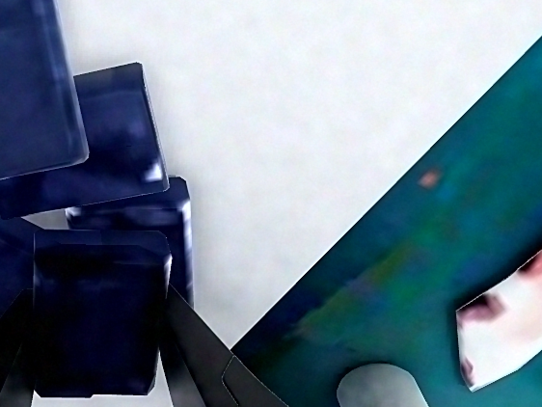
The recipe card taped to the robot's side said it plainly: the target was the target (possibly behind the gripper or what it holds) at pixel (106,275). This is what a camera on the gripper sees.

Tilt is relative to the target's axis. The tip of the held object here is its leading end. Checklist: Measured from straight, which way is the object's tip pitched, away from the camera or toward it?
The tip is pitched 5° away from the camera.
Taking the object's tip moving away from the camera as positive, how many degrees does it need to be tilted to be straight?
-5°
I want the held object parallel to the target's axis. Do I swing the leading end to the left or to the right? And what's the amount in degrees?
right, 5°
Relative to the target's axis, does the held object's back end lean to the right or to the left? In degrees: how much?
right, 5°
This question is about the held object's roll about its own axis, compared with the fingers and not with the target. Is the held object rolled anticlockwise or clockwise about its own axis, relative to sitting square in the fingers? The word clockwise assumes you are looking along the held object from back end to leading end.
clockwise
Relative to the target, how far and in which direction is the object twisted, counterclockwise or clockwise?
It's twisted 9° clockwise.
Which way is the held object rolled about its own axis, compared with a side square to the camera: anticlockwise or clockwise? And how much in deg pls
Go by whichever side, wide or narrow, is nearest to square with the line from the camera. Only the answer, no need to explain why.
clockwise, 7°
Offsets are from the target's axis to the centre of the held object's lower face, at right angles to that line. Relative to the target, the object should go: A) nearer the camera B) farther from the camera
A
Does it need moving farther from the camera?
No.
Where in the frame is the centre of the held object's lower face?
(94, 297)
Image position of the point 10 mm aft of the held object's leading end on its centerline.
(96, 324)
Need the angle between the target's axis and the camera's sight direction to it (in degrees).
45°
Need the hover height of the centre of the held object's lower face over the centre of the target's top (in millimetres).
6.3 mm
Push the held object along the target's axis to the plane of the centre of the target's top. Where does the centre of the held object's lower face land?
(94, 280)
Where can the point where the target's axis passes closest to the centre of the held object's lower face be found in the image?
(106, 292)
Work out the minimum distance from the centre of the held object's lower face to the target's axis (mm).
3.8 mm
